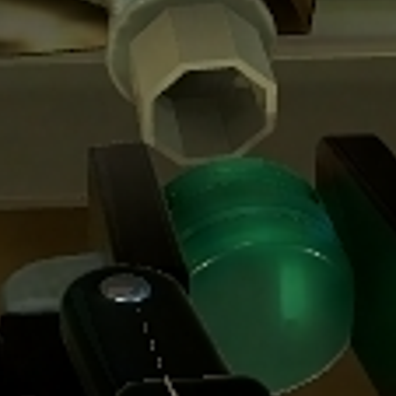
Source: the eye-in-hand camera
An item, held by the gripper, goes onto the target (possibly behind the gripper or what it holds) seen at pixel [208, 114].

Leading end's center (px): (229, 236)
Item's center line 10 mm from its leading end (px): (245, 286)
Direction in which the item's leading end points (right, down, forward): [-0.05, -0.47, 0.88]
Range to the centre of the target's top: 18.8 cm
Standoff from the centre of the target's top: 22.3 mm
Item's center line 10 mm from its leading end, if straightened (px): (245, 293)
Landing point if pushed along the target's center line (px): (200, 126)
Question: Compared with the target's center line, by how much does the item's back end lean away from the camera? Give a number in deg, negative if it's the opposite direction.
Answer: -6.9
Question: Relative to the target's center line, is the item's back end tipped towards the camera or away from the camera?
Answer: Towards
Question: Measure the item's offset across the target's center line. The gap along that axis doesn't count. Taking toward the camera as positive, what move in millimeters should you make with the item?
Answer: 1.8 mm
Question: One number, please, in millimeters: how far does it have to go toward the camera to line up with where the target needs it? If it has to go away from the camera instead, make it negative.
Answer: +1.8 mm
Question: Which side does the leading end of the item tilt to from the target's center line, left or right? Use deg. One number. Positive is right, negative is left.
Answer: -1.7
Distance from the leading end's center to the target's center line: 2.5 mm
